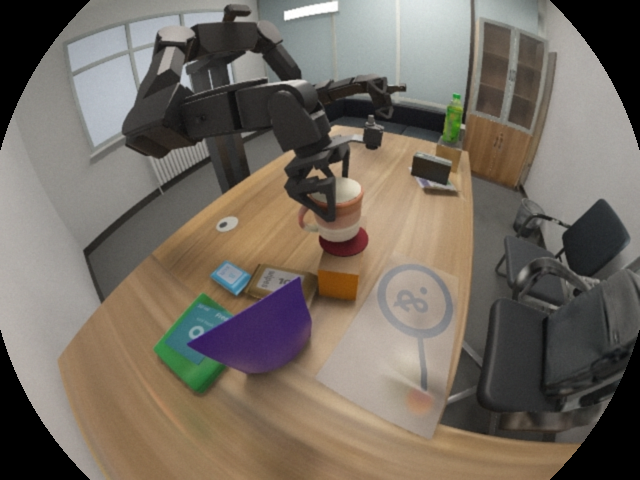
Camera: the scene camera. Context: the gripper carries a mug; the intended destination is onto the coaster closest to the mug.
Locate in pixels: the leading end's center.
(338, 228)
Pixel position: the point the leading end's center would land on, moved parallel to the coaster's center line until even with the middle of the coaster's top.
(338, 233)
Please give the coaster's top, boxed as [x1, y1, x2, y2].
[318, 221, 368, 256]
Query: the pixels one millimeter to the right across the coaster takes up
0.5
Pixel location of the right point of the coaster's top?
(368, 237)
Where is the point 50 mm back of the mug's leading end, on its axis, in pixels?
(336, 205)
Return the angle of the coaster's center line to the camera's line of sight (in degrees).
47 degrees
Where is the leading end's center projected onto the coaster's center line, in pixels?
(343, 232)
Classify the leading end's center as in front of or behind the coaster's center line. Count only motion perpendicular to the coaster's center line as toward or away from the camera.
Behind
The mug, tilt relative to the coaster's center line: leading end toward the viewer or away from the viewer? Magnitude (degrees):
0 degrees
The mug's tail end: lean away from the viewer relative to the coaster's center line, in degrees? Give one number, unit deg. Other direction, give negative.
0
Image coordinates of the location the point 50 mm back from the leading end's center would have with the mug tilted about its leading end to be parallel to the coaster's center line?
(338, 205)
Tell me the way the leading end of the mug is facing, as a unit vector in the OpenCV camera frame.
[0.11, 0.73, 0.68]
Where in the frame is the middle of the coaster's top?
(343, 237)
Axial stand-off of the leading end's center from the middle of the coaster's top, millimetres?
13.5 mm
